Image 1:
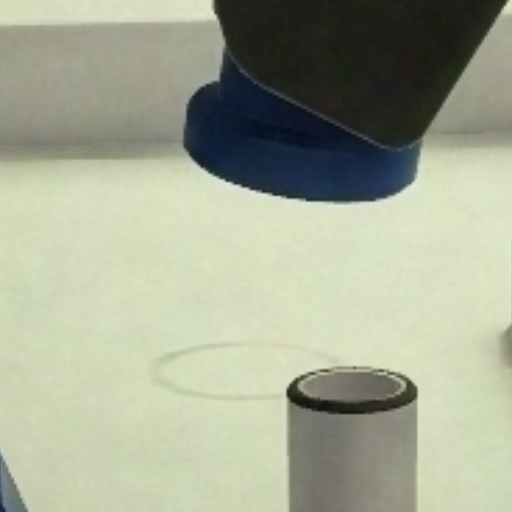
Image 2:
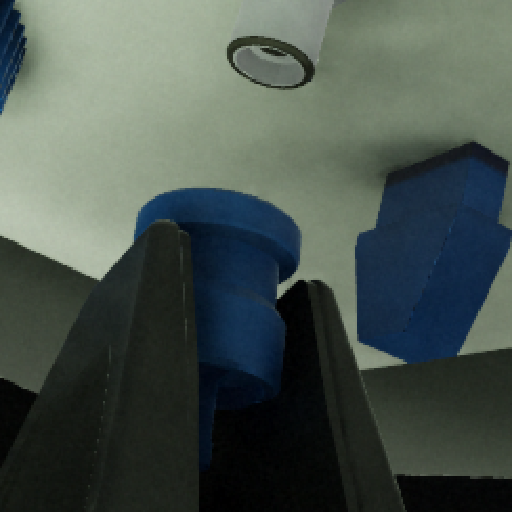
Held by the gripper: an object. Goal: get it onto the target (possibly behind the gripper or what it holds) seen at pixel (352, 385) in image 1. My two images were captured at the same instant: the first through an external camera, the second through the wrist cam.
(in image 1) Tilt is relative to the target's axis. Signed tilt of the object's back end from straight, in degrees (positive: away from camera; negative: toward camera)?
-4°
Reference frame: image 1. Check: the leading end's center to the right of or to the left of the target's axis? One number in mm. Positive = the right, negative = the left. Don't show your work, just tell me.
-3.3
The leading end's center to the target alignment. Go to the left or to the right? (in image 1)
Right
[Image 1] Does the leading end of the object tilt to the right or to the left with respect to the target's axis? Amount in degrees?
Left, 9°
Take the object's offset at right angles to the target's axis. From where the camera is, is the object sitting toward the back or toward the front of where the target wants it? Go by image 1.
front
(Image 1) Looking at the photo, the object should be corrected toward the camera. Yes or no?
No
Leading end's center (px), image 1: x=298, y=164
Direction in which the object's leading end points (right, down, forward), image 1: [-0.15, 0.93, 0.34]
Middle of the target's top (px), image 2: x=268, y=66
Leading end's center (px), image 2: x=220, y=224
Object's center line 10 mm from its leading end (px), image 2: x=205, y=328
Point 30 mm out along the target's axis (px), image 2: x=174, y=375
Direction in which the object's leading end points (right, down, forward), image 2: [0.13, -0.83, 0.55]
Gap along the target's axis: 14.8 mm
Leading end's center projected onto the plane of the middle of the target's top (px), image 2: x=262, y=84
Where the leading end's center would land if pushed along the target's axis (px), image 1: x=300, y=394
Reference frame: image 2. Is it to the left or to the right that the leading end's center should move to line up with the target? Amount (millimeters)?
Right, 0.1 mm
